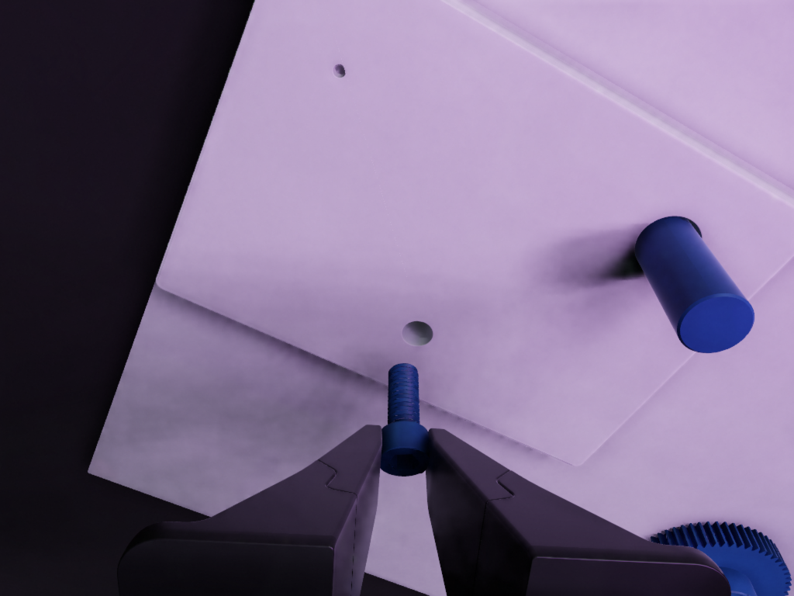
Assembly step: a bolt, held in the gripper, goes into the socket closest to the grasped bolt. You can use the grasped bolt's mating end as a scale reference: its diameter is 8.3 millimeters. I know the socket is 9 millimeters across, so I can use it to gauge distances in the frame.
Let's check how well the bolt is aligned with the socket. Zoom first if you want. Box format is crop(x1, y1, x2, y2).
crop(300, 280, 540, 520)
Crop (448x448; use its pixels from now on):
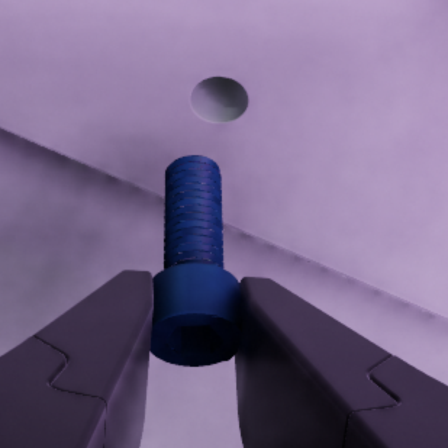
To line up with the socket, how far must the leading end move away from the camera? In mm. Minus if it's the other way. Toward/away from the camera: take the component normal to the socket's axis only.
-0.4
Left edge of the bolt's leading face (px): (164, 173)
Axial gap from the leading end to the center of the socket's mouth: 17.8 mm
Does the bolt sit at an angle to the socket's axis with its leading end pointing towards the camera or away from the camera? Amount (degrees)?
10.0° towards
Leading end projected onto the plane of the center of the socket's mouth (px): (198, 101)
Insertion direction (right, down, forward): [0.06, -0.55, 0.84]
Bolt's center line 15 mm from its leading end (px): (194, 257)
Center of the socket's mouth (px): (219, 100)
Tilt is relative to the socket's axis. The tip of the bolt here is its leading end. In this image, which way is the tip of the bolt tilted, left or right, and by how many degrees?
Left, 4.1 degrees
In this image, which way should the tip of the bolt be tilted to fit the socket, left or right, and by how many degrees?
Right, 4.1 degrees
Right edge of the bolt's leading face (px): (221, 173)
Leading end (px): (193, 173)
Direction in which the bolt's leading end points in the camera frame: [-0.01, -0.69, 0.73]
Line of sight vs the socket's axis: 36.4°
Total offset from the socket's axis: 3.3 mm
